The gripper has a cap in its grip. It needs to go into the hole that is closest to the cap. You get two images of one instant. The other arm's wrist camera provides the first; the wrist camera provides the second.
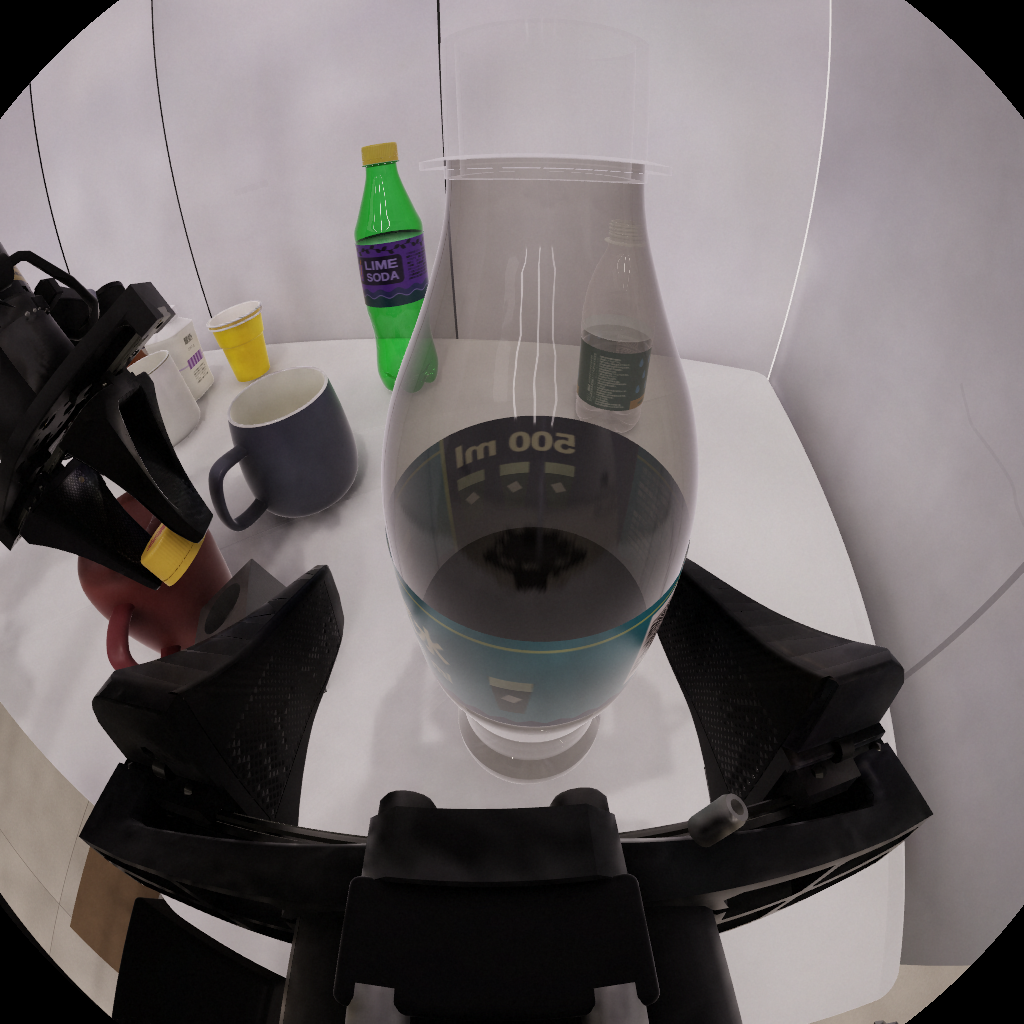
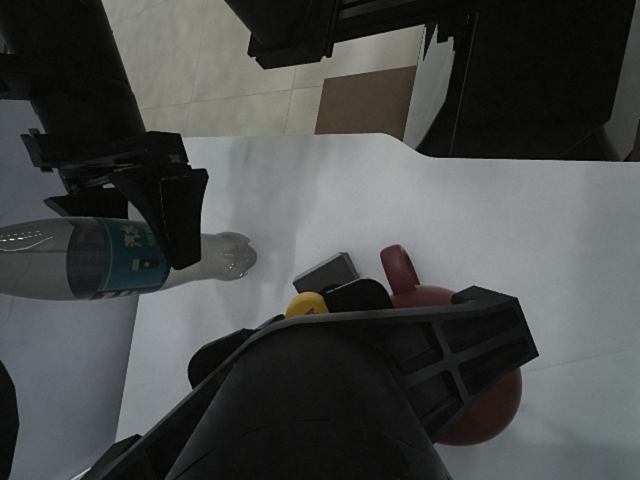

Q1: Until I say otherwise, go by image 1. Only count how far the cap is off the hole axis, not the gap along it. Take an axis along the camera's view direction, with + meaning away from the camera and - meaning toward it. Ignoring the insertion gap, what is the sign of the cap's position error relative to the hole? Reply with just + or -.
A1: -
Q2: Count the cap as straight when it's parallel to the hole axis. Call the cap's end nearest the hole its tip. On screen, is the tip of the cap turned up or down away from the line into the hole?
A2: up
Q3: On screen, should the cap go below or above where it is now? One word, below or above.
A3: below
